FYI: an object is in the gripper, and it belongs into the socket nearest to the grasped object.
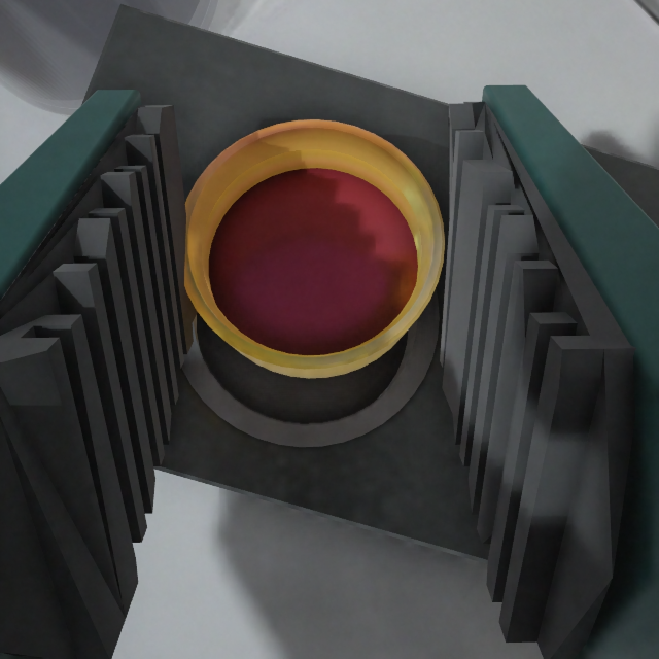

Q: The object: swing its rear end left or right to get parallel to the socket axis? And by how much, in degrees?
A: 6 degrees right
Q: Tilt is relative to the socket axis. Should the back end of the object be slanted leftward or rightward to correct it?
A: It should be slanted rightward.
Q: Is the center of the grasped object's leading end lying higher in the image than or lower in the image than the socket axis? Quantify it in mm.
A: 2.2 mm higher
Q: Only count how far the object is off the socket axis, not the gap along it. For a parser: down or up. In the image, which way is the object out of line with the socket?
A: up
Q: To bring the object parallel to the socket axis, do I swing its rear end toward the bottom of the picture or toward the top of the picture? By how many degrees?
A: 4 degrees down
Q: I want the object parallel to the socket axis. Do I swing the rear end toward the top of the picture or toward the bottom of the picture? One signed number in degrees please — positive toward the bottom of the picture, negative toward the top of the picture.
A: 4
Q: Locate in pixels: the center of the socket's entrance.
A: [306, 311]
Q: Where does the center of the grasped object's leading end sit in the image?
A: [313, 272]
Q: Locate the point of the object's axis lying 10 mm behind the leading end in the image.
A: [310, 238]
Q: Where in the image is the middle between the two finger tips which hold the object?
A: [314, 210]
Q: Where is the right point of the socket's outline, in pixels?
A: [417, 313]
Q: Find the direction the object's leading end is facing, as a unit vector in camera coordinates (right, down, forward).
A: [0.01, 0.27, 0.96]
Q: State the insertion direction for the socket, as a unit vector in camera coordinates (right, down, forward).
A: [-0.09, 0.20, 0.98]
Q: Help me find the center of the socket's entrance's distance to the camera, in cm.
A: 9.7 cm
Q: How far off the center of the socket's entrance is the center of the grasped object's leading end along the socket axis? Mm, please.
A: Hard to tell from nearly end-on: roughly 4 to 15 mm. A look from the side would help.
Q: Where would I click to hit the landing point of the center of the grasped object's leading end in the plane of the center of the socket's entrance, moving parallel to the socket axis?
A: [308, 293]
